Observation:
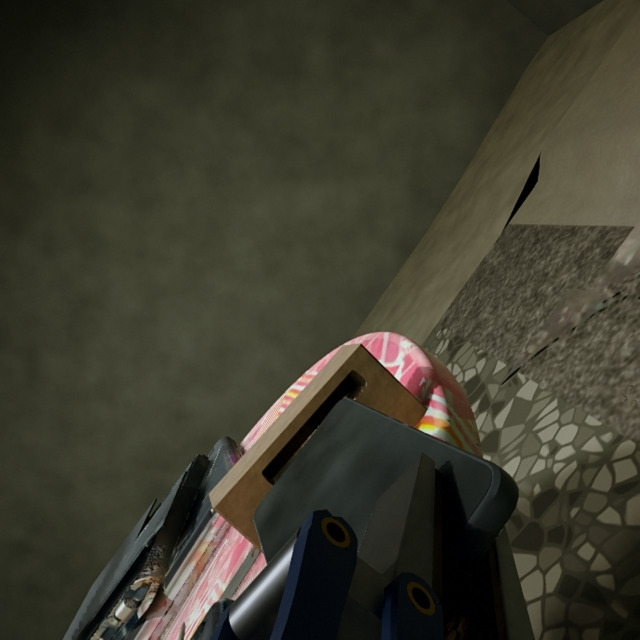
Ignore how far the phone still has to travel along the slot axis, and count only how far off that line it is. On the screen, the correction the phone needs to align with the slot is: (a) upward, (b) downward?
(a) upward

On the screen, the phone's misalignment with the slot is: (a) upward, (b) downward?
(b) downward

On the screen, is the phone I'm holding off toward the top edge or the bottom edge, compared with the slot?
bottom

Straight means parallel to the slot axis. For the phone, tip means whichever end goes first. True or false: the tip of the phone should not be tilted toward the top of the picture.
True

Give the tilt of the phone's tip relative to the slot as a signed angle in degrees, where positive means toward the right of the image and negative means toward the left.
+2°

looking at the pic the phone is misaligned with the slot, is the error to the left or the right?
to the left

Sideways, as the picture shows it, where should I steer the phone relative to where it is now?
Further right

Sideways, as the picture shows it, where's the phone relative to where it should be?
Too far left

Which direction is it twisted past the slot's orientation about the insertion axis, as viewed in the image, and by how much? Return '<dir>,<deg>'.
counterclockwise,5

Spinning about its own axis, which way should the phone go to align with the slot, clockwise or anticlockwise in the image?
It should go clockwise.
